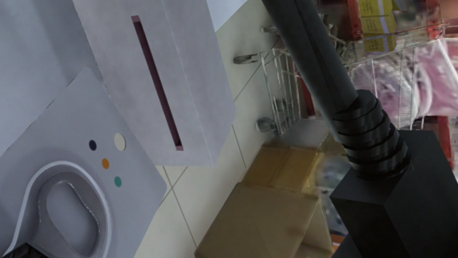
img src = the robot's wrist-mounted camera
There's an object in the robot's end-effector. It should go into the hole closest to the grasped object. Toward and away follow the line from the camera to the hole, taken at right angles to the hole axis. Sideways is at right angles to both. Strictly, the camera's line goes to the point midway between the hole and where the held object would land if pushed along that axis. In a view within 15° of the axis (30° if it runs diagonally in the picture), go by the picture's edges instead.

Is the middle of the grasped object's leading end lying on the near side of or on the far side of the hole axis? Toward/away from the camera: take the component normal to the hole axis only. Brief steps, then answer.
Leading end at (129,128), hole at (159,87)
Gap along the axis ≈ 34.7 mm
Pushed straight in, it lands at (155,89)
Its miss has a component of 3.5 px to the far side
Scale that way ≈ 1.5 px/mm
Offset = 3.5 / 1.5 = 2.3 mm
Answer: far side

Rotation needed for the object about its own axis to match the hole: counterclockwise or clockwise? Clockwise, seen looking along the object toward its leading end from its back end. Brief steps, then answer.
Across its leading end, its midline runs from (87,65) to (167,186)
Matched to the hole, that would run from (104,61) to (151,187)
So it's rolled about 15° counterclockwise
Answer: clockwise

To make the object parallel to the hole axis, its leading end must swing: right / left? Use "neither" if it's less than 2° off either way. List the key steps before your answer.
Leading end at (129,128)
50 mm back along its center line: (80,200)
If it were straight, that would be at (78,202)
The difference has a component of 0.9 px right
At about 2.56 px/mm, that's 0.9 / 2.56 = 0.4 mm
Its back end leans asin(0.4 / 50) = 0° that way
Answer: neither

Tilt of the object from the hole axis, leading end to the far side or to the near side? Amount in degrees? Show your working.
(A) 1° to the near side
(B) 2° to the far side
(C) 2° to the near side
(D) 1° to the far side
If it were straight, the object would be seen about 45° from end-on
It's seen about 43° from end-on
Its back end leans 45 - 43 = 2° to the near side, so its leading end points to the far side
Answer: B

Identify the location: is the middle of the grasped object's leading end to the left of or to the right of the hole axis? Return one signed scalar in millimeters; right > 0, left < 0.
-1.1
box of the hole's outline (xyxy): [133, 21, 182, 146]
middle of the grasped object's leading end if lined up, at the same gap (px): (132,126)
